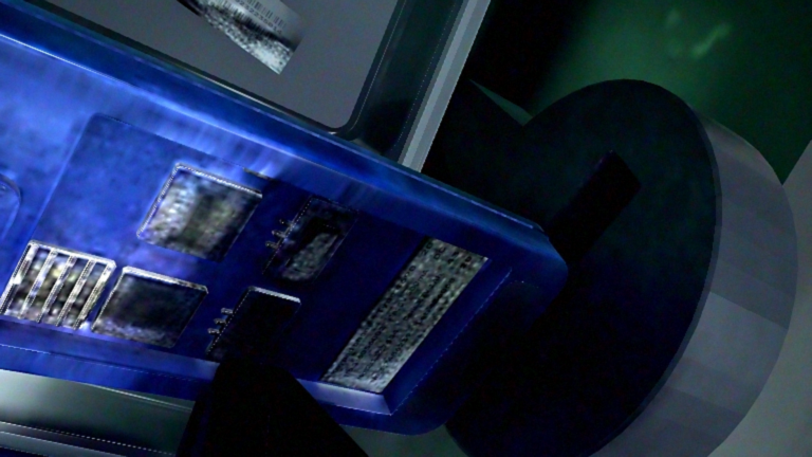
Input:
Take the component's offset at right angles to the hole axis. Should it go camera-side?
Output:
Yes.

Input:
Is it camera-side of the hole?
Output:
No.

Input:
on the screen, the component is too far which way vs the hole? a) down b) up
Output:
a

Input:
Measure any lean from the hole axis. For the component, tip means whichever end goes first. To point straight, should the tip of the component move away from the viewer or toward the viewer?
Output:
toward

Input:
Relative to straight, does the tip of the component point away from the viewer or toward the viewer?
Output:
away

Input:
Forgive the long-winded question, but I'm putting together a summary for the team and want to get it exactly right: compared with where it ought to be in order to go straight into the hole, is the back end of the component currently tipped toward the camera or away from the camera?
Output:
Toward

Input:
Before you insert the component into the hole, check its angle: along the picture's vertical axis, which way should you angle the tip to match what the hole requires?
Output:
Down

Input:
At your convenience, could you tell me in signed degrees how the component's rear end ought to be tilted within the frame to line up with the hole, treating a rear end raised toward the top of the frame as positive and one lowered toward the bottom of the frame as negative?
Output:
+3°
